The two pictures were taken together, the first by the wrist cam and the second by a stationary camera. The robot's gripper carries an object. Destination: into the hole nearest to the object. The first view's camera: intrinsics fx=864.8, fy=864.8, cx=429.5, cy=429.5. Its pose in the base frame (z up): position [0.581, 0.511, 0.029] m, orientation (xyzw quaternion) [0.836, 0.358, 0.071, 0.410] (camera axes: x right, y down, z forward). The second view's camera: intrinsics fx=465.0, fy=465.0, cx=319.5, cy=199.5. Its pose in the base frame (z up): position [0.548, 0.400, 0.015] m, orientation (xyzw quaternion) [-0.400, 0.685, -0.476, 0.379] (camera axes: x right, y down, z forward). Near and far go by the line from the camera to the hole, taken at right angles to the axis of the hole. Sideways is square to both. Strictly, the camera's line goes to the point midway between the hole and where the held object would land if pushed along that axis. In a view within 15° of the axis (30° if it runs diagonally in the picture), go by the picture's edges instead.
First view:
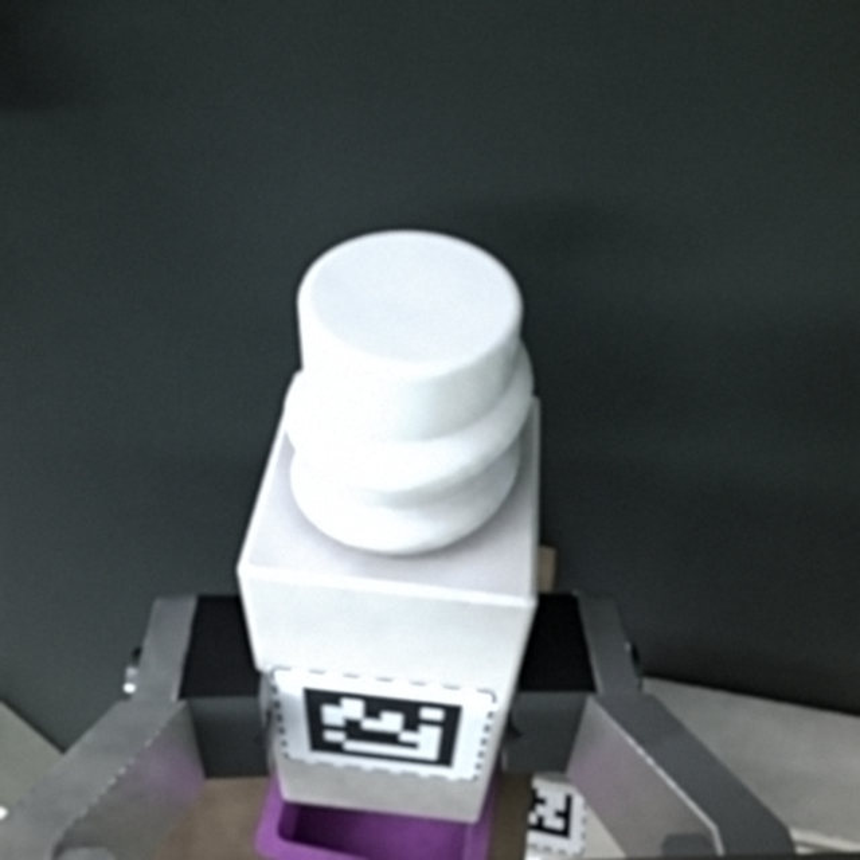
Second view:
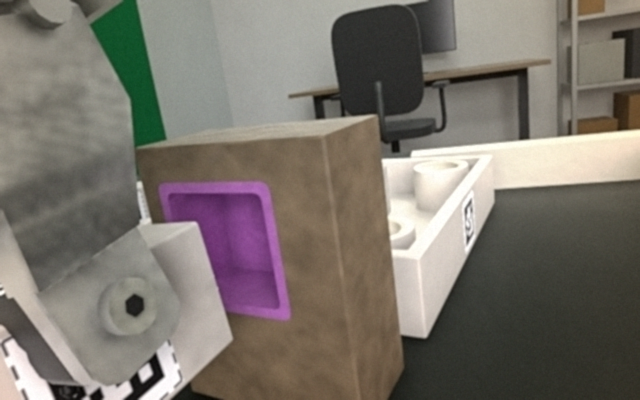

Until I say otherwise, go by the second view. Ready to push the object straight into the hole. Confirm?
No. Turn the object 5° clockwise, as seen from its back end. Then push it straight in.
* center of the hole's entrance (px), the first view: (388, 762)
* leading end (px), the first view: (392, 718)
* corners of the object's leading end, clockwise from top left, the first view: (318, 627), (488, 646), (478, 824), (282, 800)
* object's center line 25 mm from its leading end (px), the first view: (395, 642)
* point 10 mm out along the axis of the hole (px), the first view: (390, 741)
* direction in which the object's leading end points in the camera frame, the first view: [-0.05, 0.68, 0.73]
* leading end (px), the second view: (171, 281)
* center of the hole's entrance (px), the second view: (222, 250)
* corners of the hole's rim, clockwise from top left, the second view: (166, 192), (260, 192), (281, 310), (190, 297)
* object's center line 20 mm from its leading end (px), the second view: (101, 326)
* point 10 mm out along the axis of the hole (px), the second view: (197, 264)
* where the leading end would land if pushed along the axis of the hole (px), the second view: (222, 250)
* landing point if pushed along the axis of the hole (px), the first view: (389, 761)
